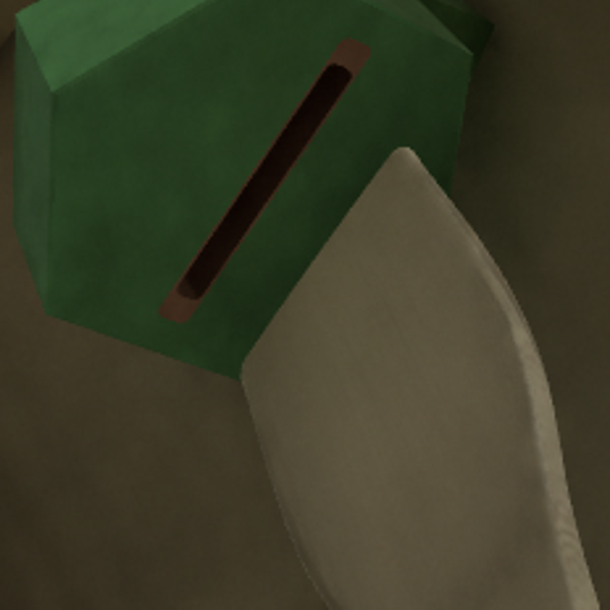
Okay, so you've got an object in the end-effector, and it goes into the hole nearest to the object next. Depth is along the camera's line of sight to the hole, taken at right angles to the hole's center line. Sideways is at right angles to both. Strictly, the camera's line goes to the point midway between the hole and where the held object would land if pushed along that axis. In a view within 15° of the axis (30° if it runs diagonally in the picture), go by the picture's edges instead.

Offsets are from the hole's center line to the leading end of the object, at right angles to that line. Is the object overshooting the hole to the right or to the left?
right

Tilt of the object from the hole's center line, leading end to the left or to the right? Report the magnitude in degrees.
4 deg right

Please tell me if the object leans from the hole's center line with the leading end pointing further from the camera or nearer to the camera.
further

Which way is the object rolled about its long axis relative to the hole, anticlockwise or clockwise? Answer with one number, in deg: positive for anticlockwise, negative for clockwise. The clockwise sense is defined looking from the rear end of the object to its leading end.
0

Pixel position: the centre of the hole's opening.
(262, 184)

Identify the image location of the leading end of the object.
(320, 257)

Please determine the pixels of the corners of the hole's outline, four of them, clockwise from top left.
(331, 60), (355, 72), (197, 302), (172, 292)

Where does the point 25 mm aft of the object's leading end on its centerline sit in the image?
(354, 325)

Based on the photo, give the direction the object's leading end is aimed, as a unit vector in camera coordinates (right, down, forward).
[-0.22, -0.38, 0.90]

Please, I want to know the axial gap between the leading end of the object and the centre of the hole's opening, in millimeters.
30.4

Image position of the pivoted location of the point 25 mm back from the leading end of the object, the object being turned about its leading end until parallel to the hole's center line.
(368, 331)

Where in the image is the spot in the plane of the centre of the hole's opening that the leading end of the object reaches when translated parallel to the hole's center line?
(269, 180)
